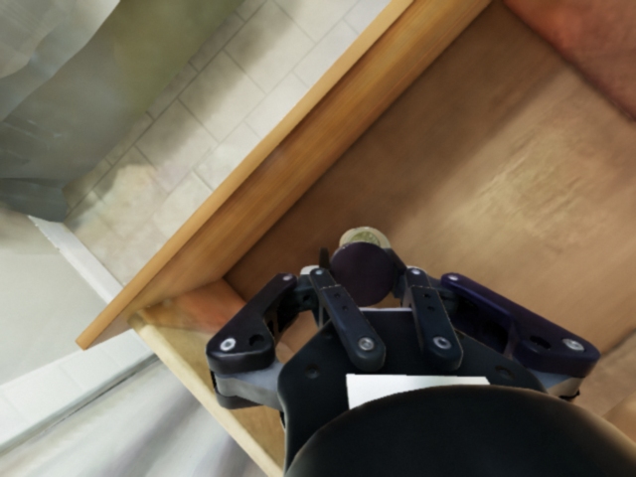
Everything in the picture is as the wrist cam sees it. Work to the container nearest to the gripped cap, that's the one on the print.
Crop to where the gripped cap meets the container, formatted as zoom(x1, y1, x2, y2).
zoom(270, 210, 420, 360)
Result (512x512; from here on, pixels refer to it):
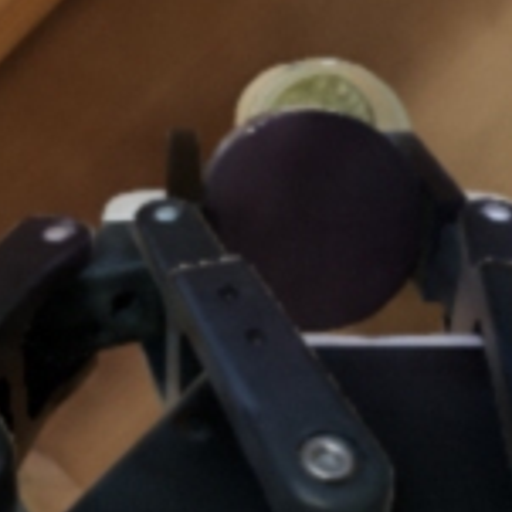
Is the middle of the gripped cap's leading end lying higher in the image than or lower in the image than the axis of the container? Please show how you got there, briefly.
Leading end at [300, 209], container at [330, 143]
Gap along the axis ≈ 24.4 mm
Pushed straight on, it lands at [290, 192]
Its miss has a component of 49.3 px down in the image
Scale that way ≈ 4.12 px/mm
Offset = 49.3 / 4.12 = 12.0 mm
Final answer: Lower
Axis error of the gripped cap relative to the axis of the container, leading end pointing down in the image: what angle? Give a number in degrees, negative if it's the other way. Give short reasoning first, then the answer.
Leading end at [300, 209]
10 mm back along its center line: [310, 220]
If it were straight, that would be at [306, 218]
The difference has a component of 1.5 px down in the image
At about 5.1 px/mm, that's 1.5 / 5.1 = 0.3 mm
Its rear end leans asin(0.3 / 10) = 2° that way, so its leading end points up in the image
Final answer: -2
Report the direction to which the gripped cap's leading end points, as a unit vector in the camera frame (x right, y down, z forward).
[0.01, -0.05, 1.00]
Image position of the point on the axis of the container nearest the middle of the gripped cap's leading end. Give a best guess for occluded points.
[347, 153]
